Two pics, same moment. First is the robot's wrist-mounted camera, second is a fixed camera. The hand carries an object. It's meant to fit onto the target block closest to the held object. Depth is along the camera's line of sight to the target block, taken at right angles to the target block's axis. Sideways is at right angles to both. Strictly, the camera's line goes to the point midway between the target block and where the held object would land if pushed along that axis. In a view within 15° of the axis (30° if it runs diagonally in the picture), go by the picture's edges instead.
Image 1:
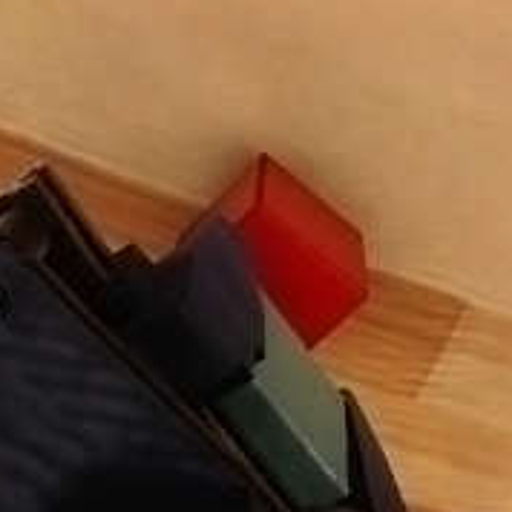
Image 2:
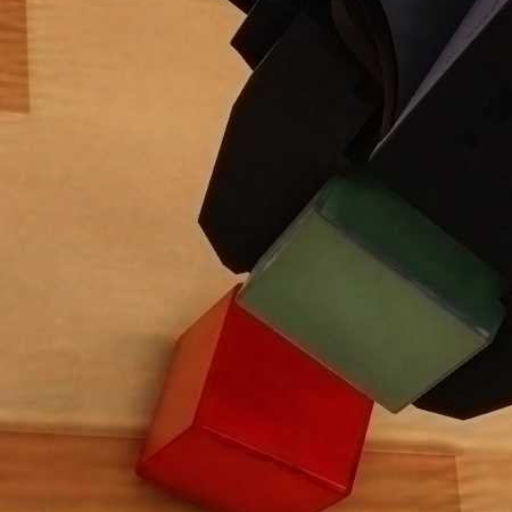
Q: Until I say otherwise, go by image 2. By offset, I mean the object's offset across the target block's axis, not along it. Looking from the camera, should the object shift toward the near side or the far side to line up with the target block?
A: Far side
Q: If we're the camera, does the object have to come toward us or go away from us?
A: away from us
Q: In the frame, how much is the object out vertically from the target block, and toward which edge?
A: 6.9 mm, toward the top edge
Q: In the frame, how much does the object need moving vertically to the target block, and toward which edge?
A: 6.9 mm, toward the bottom edge
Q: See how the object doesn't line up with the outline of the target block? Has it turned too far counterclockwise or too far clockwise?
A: clockwise
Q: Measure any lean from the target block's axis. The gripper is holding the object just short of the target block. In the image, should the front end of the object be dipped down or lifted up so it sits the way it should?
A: up
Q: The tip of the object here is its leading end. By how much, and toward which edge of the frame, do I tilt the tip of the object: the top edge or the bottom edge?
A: 3° toward the top edge
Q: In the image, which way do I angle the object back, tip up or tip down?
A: Tip up
